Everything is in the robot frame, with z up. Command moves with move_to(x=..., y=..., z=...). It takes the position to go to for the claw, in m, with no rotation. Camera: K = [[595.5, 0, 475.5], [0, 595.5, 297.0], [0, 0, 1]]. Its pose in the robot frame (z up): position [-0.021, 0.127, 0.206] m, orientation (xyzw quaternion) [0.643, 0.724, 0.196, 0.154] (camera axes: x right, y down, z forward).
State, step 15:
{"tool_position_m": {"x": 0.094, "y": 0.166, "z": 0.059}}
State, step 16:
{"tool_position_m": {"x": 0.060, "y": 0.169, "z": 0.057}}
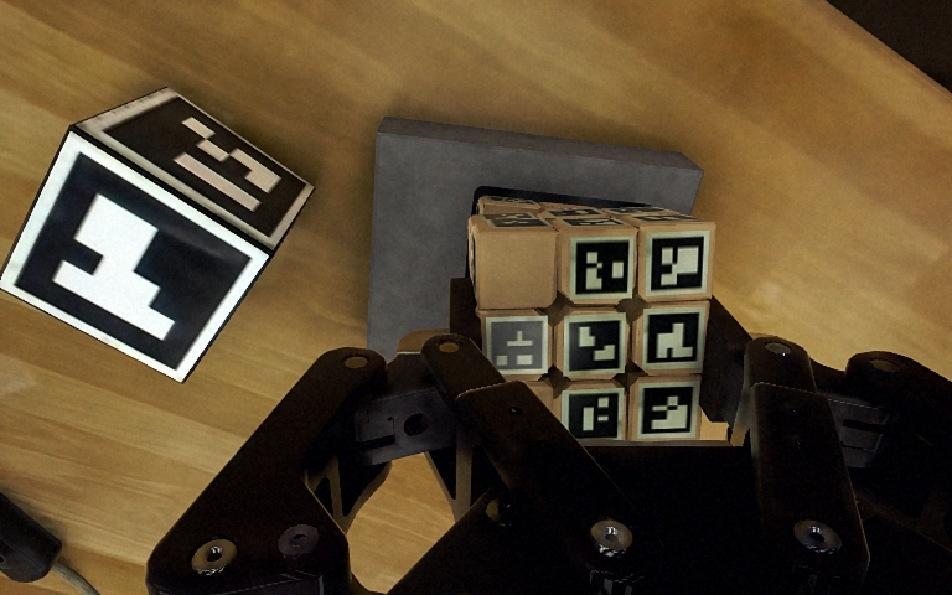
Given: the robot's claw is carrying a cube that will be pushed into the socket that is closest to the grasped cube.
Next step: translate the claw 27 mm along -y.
move_to(x=0.060, y=0.142, z=0.057)
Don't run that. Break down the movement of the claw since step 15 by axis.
{"x": -0.034, "y": 0.003, "z": -0.002}
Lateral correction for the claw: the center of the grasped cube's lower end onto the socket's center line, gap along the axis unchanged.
move_to(x=0.061, y=0.169, z=0.057)
